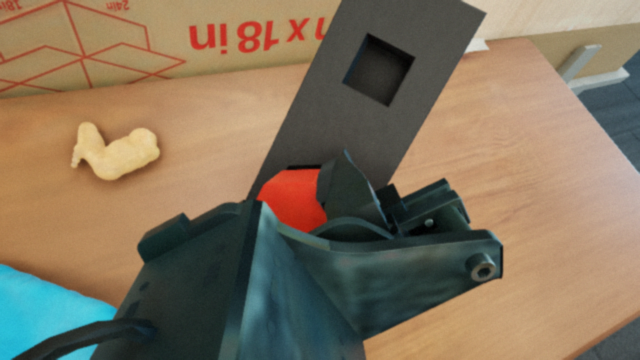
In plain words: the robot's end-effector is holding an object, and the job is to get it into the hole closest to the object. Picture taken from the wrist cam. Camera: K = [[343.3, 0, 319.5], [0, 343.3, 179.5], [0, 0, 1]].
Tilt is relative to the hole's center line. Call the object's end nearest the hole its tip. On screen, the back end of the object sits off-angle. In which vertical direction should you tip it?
Up
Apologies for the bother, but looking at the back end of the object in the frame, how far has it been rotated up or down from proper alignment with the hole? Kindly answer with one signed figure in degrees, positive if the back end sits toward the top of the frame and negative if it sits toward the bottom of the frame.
-2°
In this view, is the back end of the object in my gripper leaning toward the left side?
No
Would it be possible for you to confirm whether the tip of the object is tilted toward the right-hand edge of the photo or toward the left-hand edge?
It is tilted toward the left-hand edge.
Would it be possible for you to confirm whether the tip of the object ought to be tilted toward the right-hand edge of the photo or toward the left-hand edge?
It ought to be tilted toward the right-hand edge.
